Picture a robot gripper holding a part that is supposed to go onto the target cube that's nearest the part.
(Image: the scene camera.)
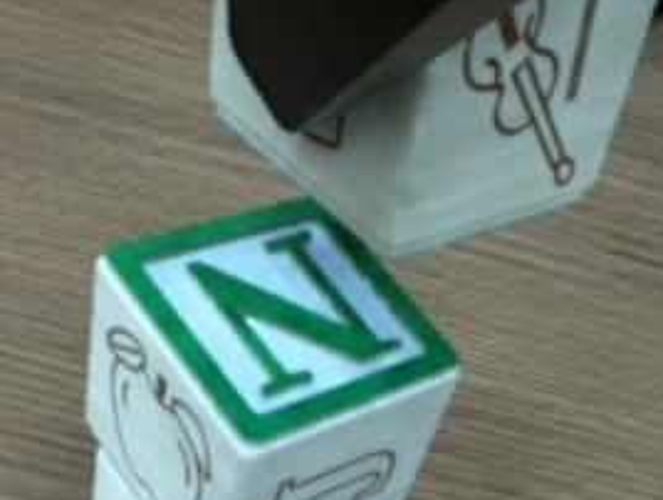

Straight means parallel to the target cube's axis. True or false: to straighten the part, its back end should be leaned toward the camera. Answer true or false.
true
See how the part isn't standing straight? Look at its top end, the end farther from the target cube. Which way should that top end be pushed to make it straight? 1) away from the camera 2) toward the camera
2
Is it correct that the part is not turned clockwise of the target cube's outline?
Yes
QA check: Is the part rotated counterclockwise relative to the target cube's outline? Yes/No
Yes
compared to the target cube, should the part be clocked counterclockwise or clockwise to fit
clockwise
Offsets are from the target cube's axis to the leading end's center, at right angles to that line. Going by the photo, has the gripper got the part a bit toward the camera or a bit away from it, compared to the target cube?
A bit away from the camera, 11 mm.
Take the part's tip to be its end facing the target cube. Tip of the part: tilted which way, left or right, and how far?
6° to the right
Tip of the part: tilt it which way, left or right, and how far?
6° to the left
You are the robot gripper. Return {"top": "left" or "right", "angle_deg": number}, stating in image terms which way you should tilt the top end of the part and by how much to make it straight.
{"top": "right", "angle_deg": 6}
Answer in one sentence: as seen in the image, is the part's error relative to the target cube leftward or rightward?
Its error is rightward.
